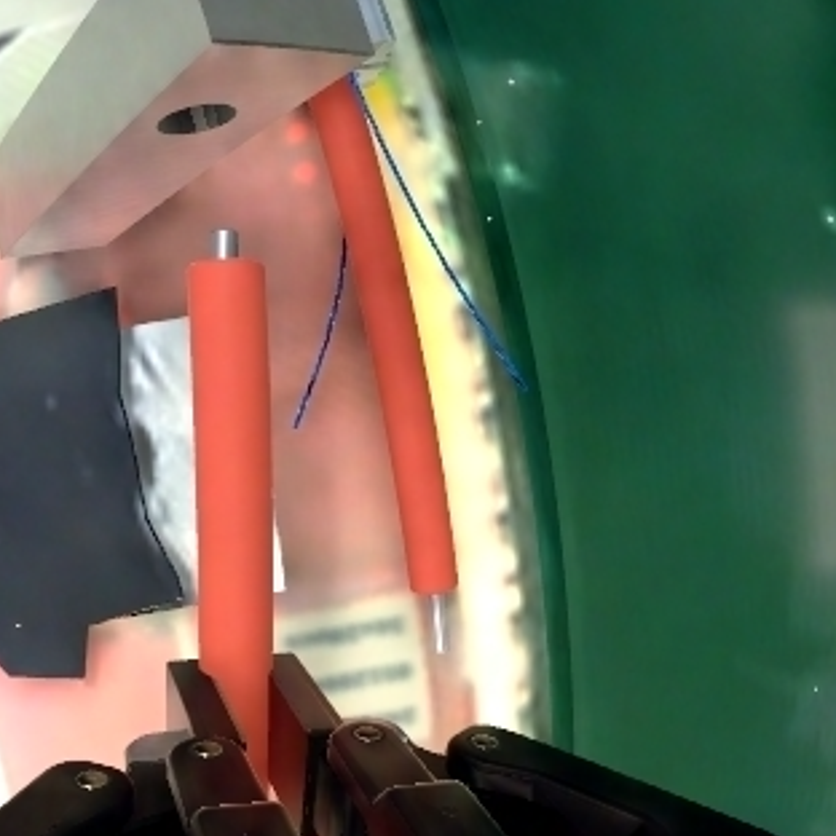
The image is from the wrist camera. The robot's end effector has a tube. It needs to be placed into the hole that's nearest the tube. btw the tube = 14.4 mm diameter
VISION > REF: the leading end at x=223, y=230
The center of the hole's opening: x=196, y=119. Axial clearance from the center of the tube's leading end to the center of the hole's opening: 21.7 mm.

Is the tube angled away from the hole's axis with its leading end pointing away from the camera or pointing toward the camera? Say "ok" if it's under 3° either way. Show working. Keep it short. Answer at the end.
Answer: If it were straight, the tube would be seen about 78° from end-on
It's seen about 78° from end-on
Its back end leans 78 - 78 = 0°
Final answer: ok

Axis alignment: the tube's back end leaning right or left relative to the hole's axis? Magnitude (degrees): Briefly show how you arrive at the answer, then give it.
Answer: Leading end at x=223, y=230
50 mm back along its center line: x=234, y=493
If it were straight, that would be at x=279, y=490
The difference has a component of 44.8 px left
At about 5.3 px/mm, that's 44.8 / 5.3 = 8.5 mm
Its back end leans asin(8.5 / 50) = 10° that way, so its leading end points right
Final answer: Left, 10°

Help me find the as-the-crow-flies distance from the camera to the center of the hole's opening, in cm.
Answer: 16.6 cm

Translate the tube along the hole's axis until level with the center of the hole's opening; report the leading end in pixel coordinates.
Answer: x=197, y=126
